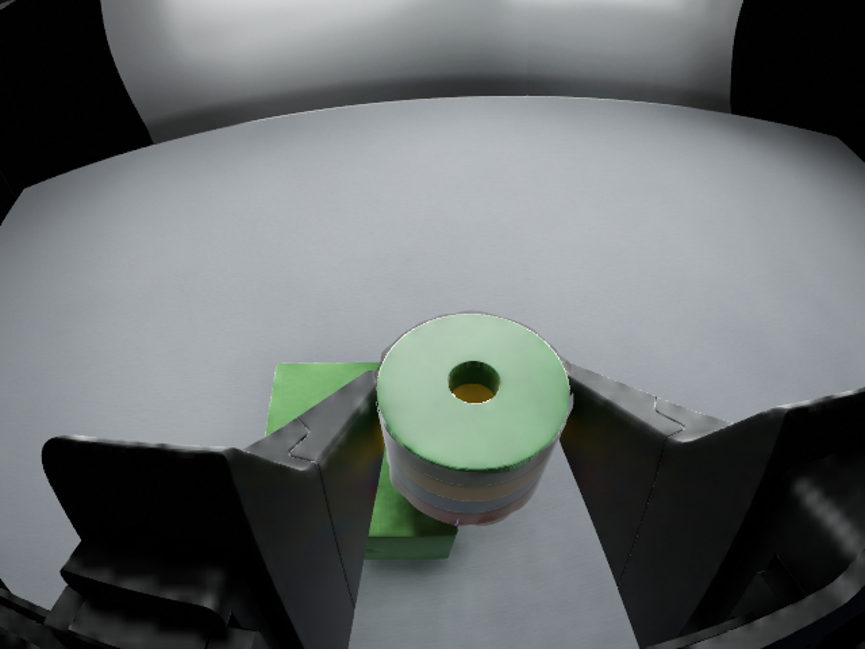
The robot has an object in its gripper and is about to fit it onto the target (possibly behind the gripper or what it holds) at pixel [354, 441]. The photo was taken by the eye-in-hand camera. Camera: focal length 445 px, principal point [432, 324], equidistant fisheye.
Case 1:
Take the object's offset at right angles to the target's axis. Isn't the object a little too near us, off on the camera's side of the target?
Yes
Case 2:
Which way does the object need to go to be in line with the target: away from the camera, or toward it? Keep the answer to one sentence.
It needs to go away from the camera.
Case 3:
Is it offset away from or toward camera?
Toward
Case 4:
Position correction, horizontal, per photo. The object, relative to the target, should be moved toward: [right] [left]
Left
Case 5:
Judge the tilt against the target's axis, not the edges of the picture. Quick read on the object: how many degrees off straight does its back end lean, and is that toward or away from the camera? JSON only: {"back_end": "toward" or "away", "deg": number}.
{"back_end": "away", "deg": 7}
